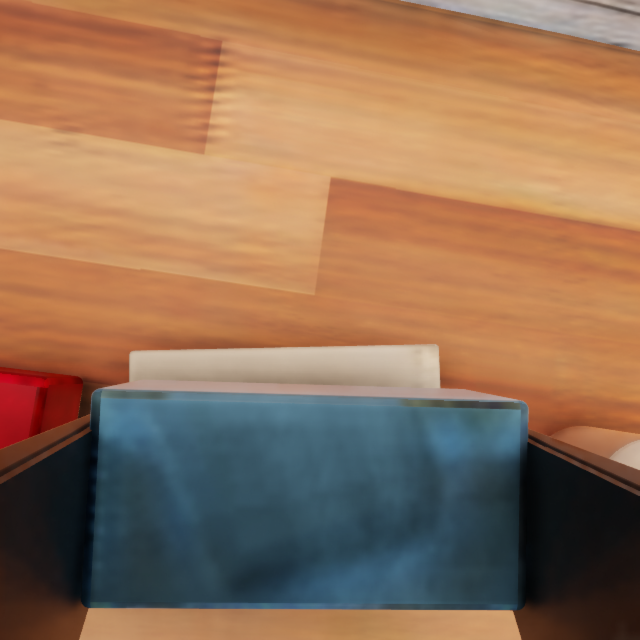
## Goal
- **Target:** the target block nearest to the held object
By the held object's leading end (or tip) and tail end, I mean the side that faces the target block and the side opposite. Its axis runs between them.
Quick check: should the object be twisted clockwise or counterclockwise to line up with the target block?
counterclockwise

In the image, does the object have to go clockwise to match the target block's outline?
No.

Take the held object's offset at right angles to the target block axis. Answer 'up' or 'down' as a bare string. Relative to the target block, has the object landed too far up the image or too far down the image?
down

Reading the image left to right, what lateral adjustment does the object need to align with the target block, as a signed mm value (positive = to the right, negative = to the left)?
-1.6 mm

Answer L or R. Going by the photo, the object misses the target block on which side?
R

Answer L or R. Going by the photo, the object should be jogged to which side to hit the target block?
L

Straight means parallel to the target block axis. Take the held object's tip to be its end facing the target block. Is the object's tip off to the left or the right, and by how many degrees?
The right, 3°

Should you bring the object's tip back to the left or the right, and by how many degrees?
The left, 3°

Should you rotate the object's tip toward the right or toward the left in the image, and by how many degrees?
Toward the left, 3°

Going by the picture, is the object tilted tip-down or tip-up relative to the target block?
tip-up
